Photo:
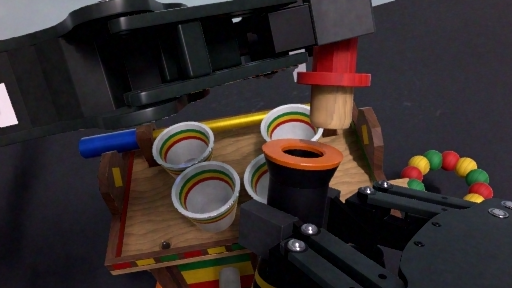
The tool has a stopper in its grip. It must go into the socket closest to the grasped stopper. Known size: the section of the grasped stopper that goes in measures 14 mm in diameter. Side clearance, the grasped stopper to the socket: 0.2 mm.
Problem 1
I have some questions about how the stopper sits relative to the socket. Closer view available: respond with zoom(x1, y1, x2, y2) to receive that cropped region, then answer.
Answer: zoom(250, 10, 420, 180)
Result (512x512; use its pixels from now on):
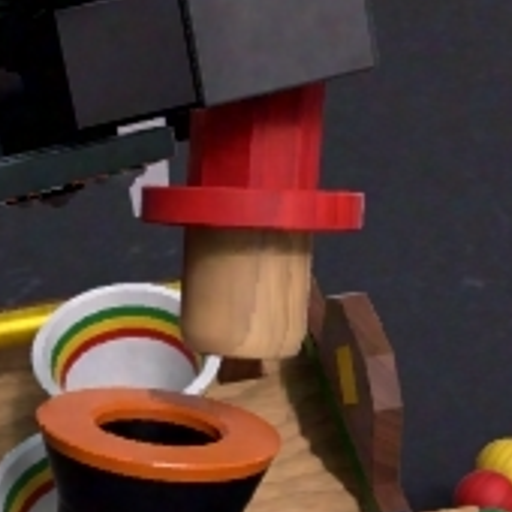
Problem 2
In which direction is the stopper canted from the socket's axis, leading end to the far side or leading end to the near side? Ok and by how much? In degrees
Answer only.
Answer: Near side, 7°
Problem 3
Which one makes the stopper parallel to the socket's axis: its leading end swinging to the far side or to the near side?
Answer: Far side
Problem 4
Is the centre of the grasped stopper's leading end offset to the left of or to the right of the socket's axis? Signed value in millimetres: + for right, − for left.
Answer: 8.0
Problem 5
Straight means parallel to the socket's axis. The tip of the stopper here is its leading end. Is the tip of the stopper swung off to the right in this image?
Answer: Yes.
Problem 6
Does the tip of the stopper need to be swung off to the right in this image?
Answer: No.
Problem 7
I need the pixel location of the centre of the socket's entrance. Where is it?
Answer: (158, 422)
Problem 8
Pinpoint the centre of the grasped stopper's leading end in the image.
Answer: (240, 351)
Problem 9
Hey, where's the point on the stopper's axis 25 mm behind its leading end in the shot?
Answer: (255, 123)
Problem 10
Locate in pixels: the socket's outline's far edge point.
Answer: (162, 404)
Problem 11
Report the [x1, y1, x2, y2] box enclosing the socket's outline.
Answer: [94, 402, 223, 444]
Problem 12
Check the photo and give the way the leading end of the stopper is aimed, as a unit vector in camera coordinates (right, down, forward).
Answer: [-0.04, 0.98, 0.17]
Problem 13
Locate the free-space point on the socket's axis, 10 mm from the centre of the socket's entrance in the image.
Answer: (168, 337)
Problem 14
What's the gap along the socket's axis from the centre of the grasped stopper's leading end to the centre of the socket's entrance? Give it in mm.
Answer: 8.9 mm
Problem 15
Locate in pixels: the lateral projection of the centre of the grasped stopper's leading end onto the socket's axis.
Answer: (167, 346)
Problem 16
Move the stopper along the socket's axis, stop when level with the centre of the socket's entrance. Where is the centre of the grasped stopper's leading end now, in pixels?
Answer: (229, 427)
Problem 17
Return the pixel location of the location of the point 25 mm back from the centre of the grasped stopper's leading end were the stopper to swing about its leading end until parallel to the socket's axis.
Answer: (271, 124)
